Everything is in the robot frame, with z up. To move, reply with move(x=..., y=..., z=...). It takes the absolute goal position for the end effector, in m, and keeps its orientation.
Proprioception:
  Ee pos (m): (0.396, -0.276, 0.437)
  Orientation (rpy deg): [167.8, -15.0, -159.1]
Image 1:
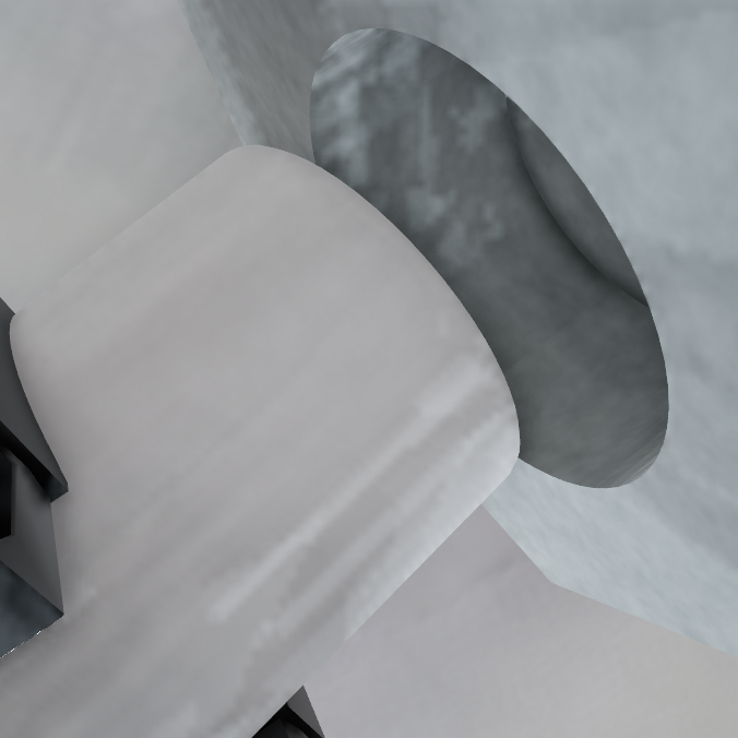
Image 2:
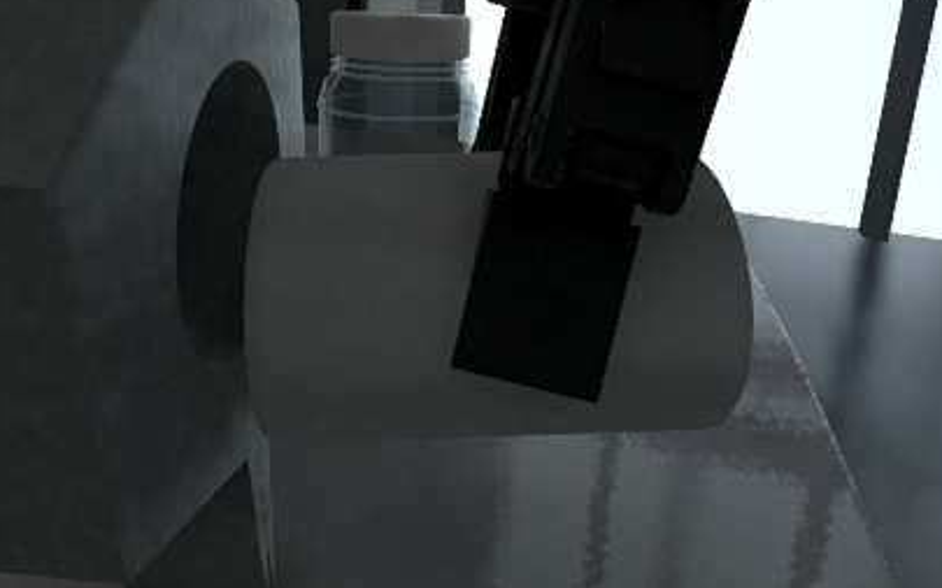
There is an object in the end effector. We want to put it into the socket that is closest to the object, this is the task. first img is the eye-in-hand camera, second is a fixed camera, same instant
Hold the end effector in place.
move(x=0.396, y=-0.276, z=0.437)

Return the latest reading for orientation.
[167.8, -15.0, -159.1]
